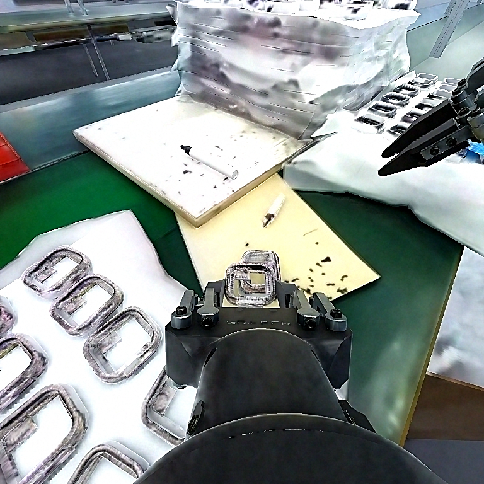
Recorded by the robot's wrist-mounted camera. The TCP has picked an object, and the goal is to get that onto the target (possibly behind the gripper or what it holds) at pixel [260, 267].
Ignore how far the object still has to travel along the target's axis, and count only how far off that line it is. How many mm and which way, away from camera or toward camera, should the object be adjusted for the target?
24.8 mm away from the camera.
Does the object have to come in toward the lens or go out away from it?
out
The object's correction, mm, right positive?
9.3 mm
